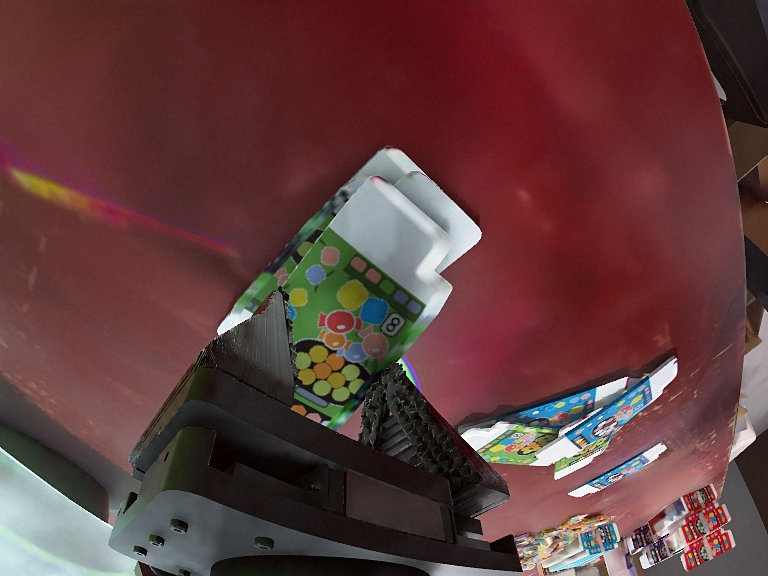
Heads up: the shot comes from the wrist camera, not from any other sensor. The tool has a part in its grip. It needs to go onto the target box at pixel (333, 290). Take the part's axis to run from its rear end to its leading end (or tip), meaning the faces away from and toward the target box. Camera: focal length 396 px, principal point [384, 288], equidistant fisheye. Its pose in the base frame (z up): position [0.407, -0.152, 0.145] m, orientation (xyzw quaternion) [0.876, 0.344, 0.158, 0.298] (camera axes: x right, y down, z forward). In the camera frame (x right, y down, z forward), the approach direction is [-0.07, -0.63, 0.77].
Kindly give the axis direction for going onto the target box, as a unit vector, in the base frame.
[0.00, 0.00, -1.00]
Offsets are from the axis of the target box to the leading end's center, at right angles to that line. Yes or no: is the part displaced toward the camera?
No
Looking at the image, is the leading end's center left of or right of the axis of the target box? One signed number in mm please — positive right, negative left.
-1
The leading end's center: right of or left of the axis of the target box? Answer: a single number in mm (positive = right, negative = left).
-1
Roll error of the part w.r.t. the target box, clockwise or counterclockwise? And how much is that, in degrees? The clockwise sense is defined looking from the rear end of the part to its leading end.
0°
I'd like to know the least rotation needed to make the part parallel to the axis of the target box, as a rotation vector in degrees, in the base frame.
[22, 5, 0]
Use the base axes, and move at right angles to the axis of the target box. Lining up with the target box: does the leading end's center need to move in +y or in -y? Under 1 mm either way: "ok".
+y
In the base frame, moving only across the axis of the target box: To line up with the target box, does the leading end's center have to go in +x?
No
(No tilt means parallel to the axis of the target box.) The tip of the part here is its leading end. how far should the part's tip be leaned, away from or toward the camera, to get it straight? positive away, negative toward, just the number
-20°
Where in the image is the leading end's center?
[328, 343]
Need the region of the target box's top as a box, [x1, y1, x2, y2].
[229, 173, 479, 381]
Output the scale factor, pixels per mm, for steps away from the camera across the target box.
1.7
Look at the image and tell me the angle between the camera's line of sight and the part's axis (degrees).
28
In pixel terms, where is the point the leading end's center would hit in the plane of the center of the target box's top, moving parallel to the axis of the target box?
[330, 301]
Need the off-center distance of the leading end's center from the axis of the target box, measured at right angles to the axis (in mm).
7
